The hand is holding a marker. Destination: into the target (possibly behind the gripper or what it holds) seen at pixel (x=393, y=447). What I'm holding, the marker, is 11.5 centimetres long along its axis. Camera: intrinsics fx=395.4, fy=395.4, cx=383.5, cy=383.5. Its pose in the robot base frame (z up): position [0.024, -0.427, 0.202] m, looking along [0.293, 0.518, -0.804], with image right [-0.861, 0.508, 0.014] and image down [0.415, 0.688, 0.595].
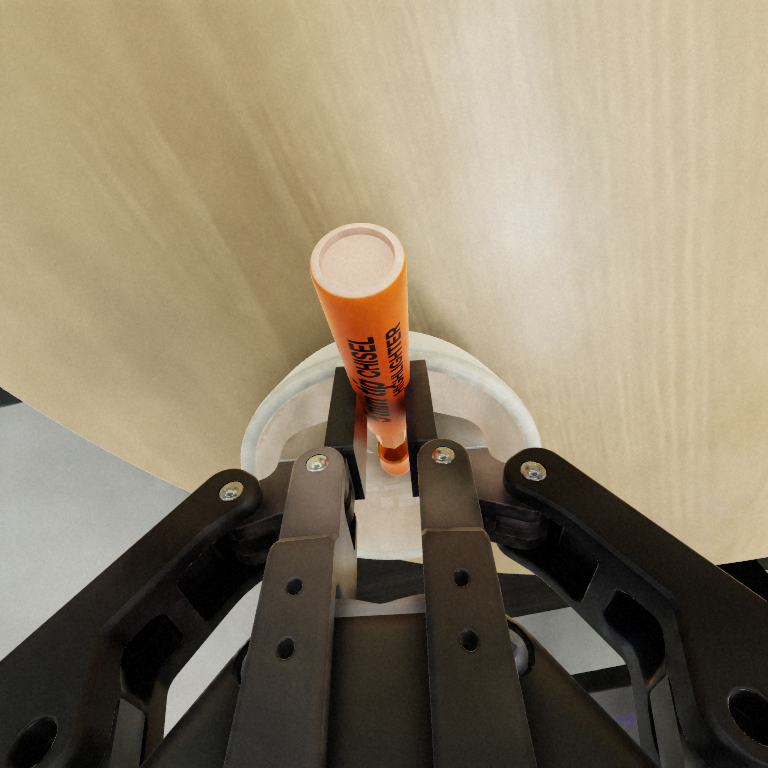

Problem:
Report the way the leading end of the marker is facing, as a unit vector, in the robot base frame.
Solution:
[0.37, 0.78, -0.50]
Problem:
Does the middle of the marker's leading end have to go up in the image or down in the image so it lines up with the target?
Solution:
up
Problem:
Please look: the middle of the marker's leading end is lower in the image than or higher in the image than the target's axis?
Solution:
lower
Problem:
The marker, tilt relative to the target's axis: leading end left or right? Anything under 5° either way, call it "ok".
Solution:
ok
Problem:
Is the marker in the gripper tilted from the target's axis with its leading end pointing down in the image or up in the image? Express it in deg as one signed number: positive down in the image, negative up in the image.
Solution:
0
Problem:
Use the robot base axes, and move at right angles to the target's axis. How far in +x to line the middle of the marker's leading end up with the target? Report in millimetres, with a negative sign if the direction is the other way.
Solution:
0.1
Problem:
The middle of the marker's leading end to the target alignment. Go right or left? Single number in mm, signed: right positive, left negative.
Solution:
-0.7
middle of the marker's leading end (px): x=391, y=434
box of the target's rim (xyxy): [379, 433, 407, 461]
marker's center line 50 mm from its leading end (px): x=383, y=392
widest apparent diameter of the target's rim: 29 px
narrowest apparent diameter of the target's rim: 28 px
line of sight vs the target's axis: 14°
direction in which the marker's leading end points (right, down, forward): [0.07, 0.39, 0.92]
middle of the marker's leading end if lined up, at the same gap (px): x=389, y=430
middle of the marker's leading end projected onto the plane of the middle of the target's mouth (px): x=394, y=450
